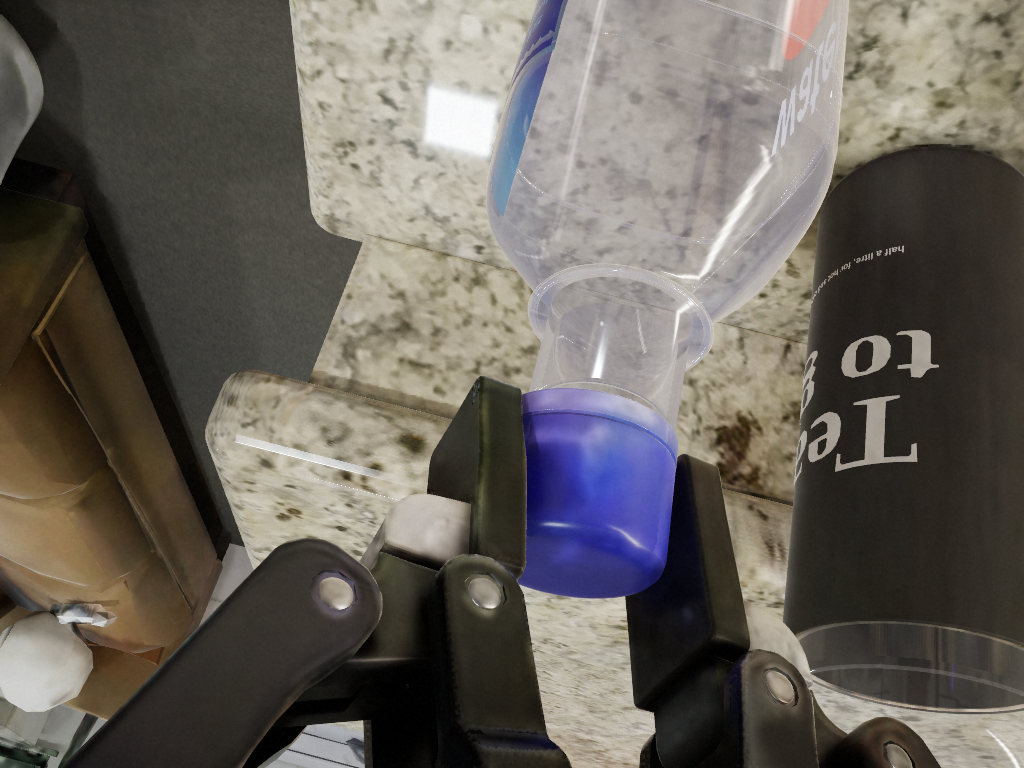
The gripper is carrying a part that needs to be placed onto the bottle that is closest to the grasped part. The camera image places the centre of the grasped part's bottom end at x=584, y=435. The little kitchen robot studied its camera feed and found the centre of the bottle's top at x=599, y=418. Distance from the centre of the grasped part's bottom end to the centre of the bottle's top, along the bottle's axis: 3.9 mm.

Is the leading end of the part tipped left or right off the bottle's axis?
left
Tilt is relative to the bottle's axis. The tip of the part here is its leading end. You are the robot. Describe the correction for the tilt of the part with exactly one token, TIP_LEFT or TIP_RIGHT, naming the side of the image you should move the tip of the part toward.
TIP_RIGHT
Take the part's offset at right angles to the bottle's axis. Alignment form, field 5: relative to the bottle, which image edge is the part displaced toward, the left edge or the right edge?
Left edge
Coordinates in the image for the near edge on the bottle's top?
x=608, y=379
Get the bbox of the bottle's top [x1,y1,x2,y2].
[526, 376, 675, 456]
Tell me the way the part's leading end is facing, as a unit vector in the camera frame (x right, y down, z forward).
[0.16, -0.85, 0.51]
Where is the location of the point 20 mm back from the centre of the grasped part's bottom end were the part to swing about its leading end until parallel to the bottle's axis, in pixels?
x=560, y=546
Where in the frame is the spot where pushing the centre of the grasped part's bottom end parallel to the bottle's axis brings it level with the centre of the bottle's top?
x=589, y=415
